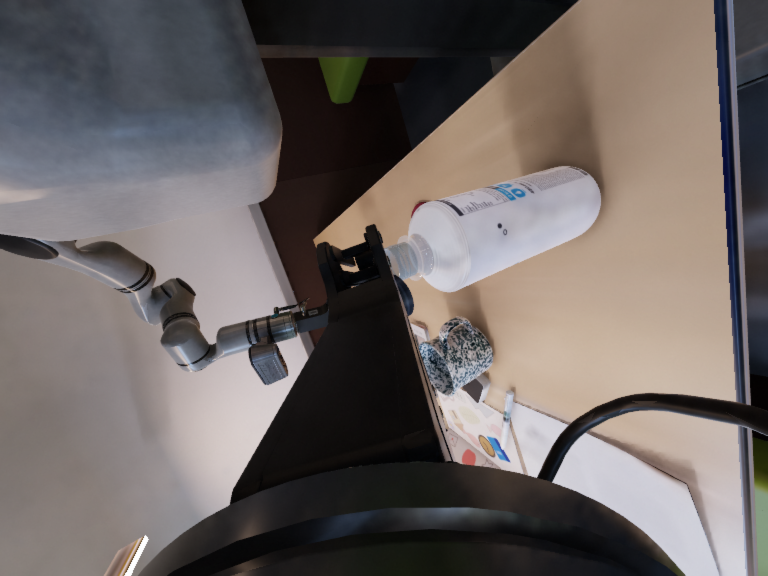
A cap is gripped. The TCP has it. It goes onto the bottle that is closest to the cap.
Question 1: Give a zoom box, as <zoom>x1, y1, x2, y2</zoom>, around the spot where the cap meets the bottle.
<zoom>350, 220, 510, 380</zoom>
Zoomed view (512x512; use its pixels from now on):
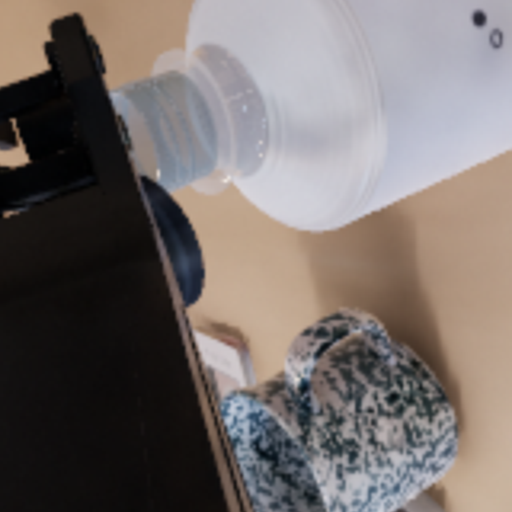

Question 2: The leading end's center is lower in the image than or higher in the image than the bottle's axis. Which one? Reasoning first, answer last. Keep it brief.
Leading end at (153, 240), bottle at (127, 145)
Gap along the axis ≈ 4.4 mm
Pushed straight on, it lands at (171, 233)
Its miss has a component of 97.3 px toward the bottom of the picture
Scale that way ≈ 4.77 px/mm
Offset = 97.3 / 4.77 = 20.4 mm
Answer: lower

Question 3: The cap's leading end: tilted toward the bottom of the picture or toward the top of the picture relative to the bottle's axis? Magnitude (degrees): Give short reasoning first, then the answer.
Leading end at (153, 240)
10 mm back along its center line: (115, 261)
If it were straight, that would be at (111, 257)
The difference has a component of 4.3 px toward the bottom of the picture
At about 5.0 px/mm, that's 4.3 / 5.0 = 0.9 mm
Its rear end leans asin(0.9 / 10) = 5° that way, so its leading end points toward the top of the picture
Answer: up, 5°

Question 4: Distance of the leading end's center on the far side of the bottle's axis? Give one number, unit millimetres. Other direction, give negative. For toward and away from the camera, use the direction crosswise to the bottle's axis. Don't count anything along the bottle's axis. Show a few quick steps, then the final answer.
Leading end at (153, 240), bottle at (127, 145)
Gap along the axis ≈ 4.4 mm
Pushed straight on, it lands at (171, 233)
Its miss has a component of 9.7 px to the near side
Scale that way ≈ 2.03 px/mm
Offset = 9.7 / 2.03 = 4.8 mm
Answer: -4.8

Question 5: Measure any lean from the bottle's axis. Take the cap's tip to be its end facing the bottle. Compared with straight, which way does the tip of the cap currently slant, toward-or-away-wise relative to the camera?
Away from the camera

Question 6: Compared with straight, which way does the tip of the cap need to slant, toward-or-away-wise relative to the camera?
Toward the camera
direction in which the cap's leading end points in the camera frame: [0.77, -0.40, 0.49]
